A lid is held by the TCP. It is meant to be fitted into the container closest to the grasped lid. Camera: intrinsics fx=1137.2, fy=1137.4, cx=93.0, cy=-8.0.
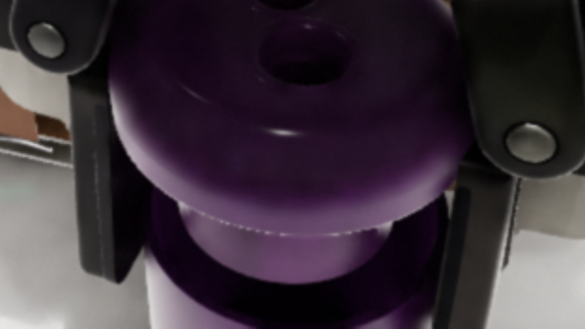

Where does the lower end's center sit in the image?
[284, 199]
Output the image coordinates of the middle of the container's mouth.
[291, 202]
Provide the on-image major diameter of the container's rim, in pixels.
287
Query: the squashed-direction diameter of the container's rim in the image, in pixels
220
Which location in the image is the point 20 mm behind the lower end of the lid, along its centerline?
[291, 88]
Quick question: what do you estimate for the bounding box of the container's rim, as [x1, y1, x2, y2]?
[151, 102, 437, 324]
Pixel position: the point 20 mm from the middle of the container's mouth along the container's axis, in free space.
[295, 101]
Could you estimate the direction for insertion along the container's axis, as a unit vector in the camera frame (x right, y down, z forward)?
[0.09, 0.77, 0.64]
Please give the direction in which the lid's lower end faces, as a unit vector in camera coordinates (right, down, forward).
[0.05, 0.81, 0.59]
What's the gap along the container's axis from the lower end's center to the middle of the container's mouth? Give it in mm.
3.7 mm
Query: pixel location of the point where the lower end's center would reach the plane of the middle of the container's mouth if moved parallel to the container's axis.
[284, 216]
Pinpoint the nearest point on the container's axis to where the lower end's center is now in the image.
[292, 185]
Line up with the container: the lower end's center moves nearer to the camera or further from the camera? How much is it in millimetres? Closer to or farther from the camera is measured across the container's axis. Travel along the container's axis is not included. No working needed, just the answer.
2.6 mm further
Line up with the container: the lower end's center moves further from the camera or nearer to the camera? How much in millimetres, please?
2.6 mm further
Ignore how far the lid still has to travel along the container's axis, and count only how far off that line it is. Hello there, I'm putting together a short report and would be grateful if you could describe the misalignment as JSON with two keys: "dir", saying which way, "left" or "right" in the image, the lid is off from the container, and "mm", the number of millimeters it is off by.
{"dir": "left", "mm": 1.0}
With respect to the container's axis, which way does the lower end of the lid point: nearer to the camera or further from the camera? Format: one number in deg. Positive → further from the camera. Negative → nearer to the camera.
-4
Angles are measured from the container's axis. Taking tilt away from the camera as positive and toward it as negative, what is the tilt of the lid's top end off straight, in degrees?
+4°
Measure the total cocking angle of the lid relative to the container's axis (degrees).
4
